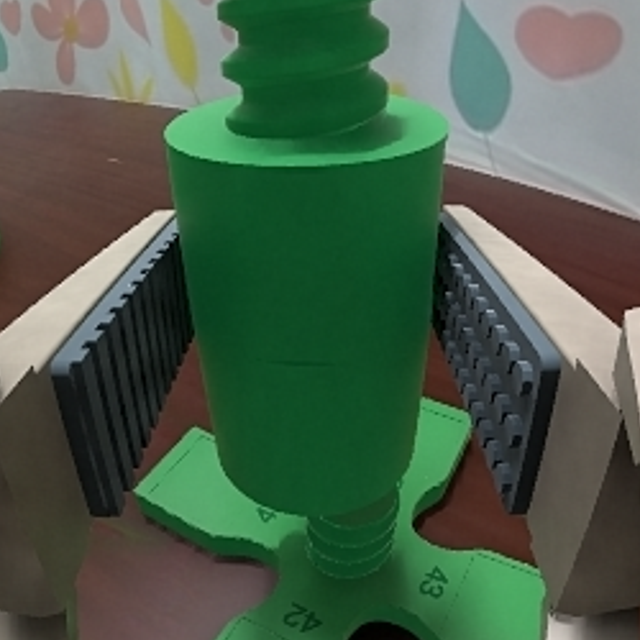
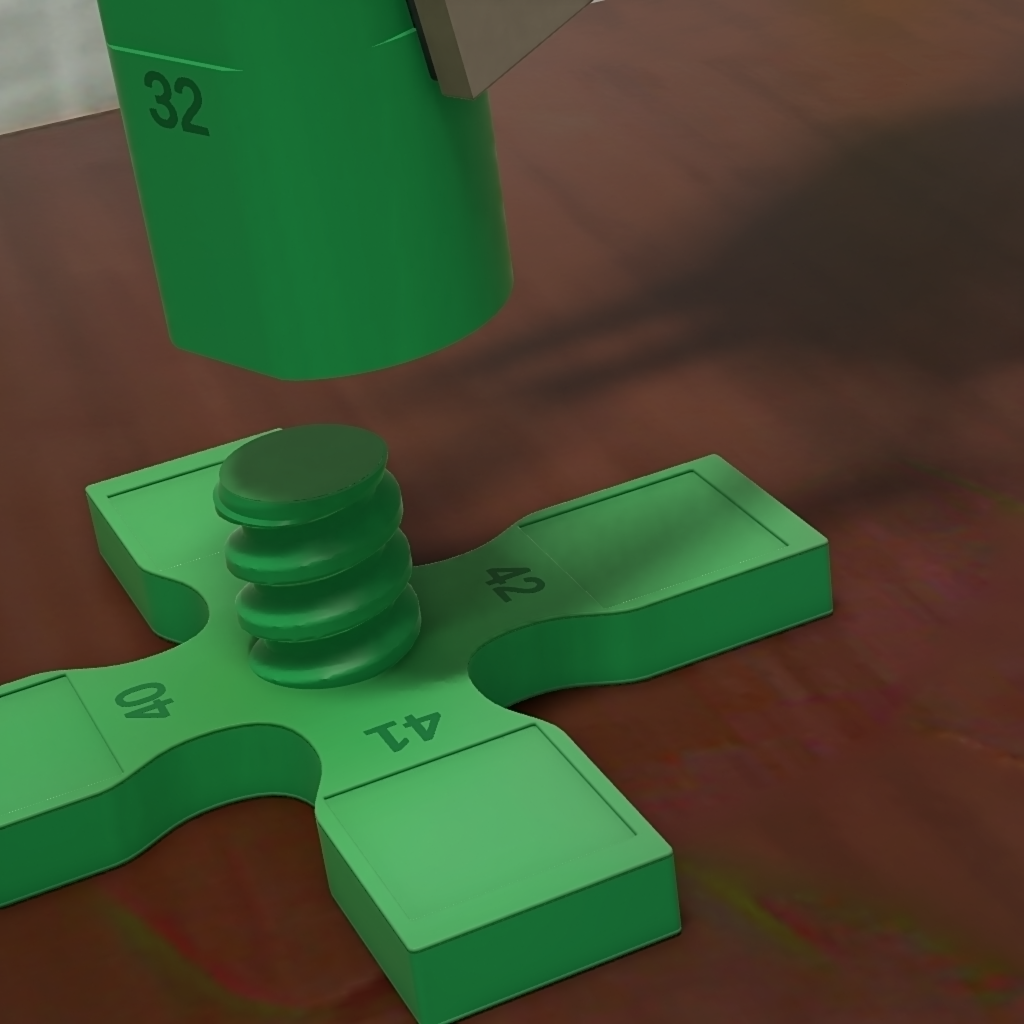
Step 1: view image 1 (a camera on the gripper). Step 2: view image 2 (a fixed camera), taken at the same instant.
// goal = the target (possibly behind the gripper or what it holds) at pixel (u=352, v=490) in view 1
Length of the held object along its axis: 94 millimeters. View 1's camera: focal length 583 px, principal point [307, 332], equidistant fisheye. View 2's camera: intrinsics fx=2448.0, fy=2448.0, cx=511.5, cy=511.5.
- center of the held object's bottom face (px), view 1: [315, 436]
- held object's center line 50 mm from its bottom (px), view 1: [309, 219]
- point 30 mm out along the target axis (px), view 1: [358, 404]
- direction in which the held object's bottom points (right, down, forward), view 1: [0.03, 0.80, 0.60]
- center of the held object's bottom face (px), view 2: [340, 299]
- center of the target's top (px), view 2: [302, 462]
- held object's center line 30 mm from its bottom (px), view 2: [299, 62]
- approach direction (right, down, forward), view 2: [0.12, 0.87, 0.47]
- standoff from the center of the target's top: 22.9 mm
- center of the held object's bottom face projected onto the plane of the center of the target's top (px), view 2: [369, 467]
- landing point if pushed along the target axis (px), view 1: [315, 498]
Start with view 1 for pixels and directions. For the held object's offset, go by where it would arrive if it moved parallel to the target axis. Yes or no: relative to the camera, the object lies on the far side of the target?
No
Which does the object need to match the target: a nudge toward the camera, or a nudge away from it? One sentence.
It needs a nudge away from the camera.
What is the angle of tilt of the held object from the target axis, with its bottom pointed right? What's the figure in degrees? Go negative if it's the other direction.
+1
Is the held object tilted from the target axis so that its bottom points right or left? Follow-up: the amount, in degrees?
right, 1°
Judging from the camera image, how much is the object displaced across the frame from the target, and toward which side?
8.8 mm toward the left
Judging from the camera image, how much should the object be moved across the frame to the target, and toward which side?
8.8 mm toward the right
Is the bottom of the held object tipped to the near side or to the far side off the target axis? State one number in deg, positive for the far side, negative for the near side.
-1
